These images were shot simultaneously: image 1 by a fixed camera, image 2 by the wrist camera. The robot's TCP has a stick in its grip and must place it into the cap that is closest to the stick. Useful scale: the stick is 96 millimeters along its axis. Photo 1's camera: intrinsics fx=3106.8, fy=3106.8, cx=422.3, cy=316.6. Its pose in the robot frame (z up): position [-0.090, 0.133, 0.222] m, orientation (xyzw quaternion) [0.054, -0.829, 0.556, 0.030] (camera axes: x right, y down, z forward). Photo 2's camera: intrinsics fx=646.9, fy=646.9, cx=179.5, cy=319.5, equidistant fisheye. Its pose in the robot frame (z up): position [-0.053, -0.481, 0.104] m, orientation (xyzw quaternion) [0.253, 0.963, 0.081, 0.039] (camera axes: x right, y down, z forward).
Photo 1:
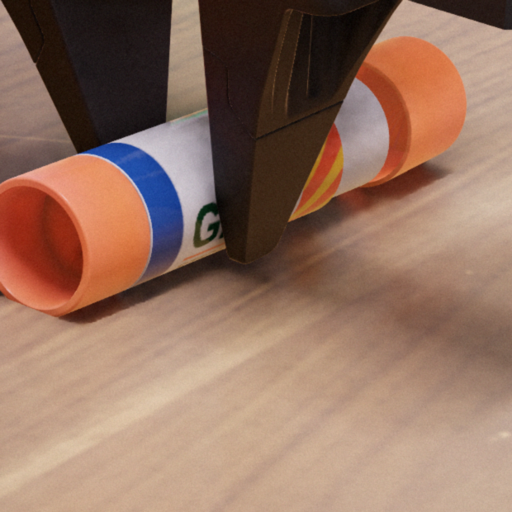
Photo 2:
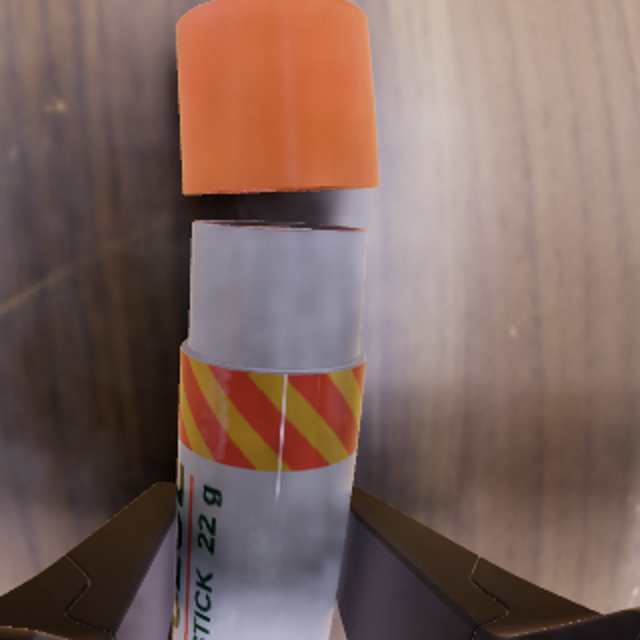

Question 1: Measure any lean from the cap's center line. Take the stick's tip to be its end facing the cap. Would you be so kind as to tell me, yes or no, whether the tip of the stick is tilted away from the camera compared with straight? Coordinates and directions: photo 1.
No
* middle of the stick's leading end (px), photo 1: (340,129)
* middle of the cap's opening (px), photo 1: (354,123)
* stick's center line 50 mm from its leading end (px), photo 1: (190,187)
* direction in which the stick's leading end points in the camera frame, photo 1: [0.56, -0.27, 0.78]
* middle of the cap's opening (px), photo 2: (281,190)
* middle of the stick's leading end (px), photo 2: (280,224)
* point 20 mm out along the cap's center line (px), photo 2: (286,331)
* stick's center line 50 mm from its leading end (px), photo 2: (259,543)
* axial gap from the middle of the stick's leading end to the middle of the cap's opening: 4.8 mm
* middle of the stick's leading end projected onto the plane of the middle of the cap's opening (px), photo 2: (278,190)
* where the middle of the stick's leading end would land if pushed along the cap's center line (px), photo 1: (352,124)
